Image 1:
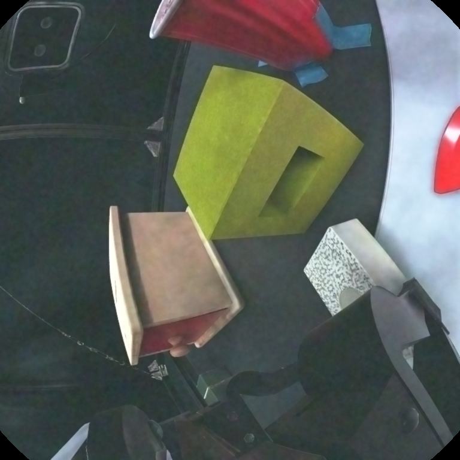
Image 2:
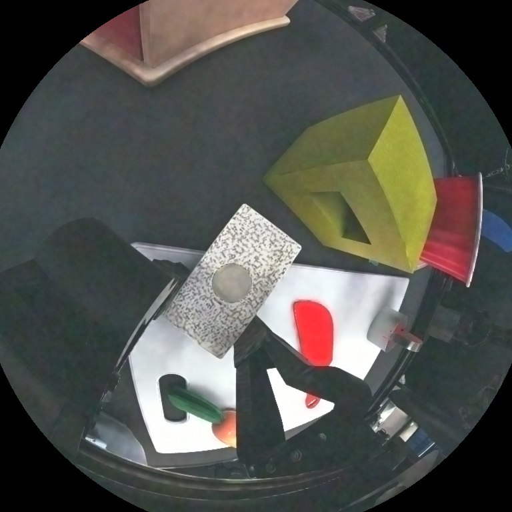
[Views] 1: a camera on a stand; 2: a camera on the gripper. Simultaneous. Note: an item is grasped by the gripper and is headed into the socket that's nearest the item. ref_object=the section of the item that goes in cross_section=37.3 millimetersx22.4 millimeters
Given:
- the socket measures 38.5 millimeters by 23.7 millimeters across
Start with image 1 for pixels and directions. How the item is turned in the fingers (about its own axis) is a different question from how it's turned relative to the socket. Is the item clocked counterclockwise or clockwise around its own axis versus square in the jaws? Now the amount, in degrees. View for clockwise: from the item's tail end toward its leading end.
10.3° counterclockwise
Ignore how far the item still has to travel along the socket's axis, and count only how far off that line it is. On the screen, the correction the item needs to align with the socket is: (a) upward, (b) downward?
(a) upward
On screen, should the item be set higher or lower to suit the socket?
higher
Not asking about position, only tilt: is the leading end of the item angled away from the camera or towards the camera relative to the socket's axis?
away
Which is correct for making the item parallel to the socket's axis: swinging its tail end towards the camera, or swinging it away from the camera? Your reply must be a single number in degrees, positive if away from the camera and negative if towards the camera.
4.3
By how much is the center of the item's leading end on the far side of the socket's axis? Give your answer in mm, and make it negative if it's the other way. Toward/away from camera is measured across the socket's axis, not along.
29.4
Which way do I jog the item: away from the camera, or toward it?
toward
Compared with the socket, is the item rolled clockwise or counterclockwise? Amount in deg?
19.2° counterclockwise
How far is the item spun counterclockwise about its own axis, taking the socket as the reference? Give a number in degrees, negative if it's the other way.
19.2
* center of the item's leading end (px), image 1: x=329, y=245
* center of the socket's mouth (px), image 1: x=292, y=186
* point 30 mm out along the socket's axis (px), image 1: x=336, y=229
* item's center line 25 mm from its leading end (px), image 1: x=356, y=280
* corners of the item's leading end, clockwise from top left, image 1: x=329, y=225, x=355, y=217, x=328, y=259, x=302, y=270
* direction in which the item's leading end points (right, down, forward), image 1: [-0.38, -0.69, 0.62]
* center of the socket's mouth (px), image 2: x=340, y=218
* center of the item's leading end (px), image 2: x=268, y=228
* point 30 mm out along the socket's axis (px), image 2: x=310, y=266
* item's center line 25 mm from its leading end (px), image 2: x=242, y=266
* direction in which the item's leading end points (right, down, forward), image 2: [0.56, -0.82, 0.13]
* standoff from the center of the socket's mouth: 24.6 mm
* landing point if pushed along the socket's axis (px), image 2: x=293, y=195
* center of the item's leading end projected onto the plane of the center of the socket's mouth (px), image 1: x=302, y=215
